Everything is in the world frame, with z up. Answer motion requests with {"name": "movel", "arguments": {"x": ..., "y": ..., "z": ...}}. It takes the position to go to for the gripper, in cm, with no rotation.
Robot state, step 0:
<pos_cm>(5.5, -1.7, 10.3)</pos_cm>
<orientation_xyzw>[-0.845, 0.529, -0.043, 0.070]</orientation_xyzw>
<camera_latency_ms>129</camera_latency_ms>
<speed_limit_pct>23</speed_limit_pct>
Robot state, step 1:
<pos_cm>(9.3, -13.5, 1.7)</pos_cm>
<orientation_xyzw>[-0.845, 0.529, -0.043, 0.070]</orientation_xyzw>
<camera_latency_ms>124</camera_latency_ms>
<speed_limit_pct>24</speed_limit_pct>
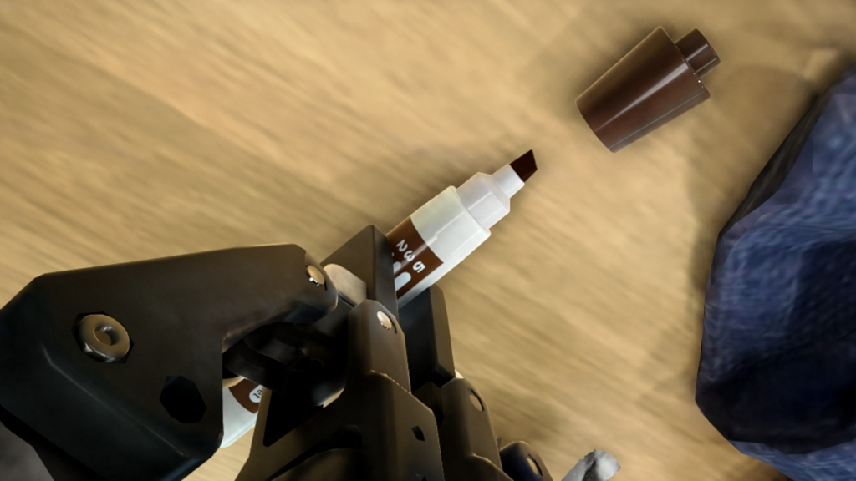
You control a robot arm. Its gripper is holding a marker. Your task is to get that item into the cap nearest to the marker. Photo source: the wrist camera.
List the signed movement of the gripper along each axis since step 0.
(3.8, -11.8, -8.6)
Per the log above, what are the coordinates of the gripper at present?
(9.3, -13.5, 1.7)
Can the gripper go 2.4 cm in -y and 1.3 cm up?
{"name": "movel", "arguments": {"x": 9.3, "y": -15.9, "z": 3.0}}
